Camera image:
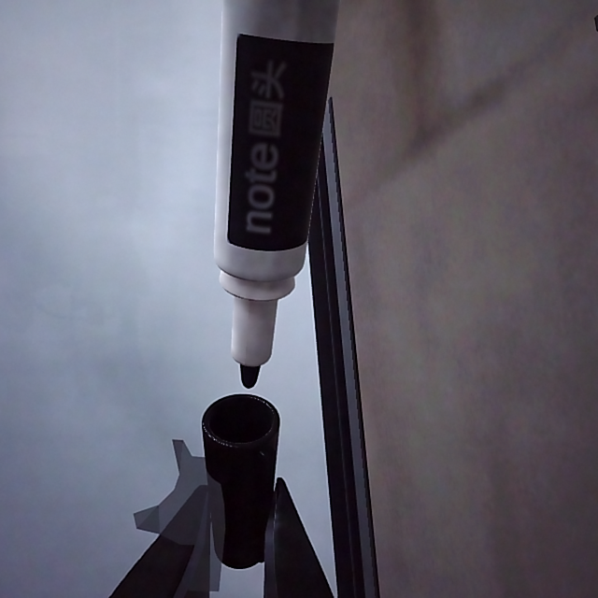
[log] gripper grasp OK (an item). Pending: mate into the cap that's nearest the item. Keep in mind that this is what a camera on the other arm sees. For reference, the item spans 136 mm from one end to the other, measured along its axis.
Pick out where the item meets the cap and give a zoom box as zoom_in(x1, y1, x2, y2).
zoom_in(150, 280, 410, 540)
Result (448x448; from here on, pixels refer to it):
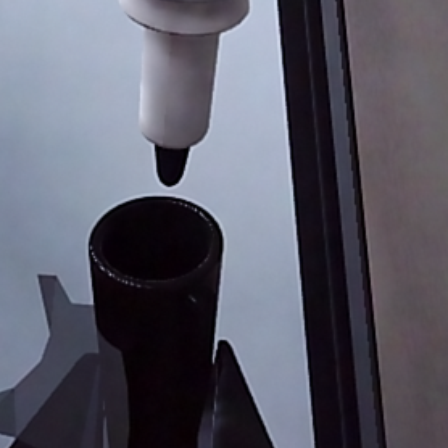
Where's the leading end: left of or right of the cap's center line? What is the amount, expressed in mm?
1.3 mm right
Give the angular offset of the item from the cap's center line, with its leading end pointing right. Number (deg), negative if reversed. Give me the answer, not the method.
-3
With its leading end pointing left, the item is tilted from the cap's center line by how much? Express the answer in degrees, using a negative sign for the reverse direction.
3
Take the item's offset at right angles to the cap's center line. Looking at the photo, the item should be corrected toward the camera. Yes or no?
Yes
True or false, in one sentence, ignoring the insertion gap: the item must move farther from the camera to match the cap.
False, it must not move farther from the camera.
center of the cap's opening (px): (156, 238)
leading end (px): (169, 184)
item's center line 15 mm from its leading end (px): (178, 69)
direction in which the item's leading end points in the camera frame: [-0.11, 0.86, 0.50]
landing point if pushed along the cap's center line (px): (168, 205)
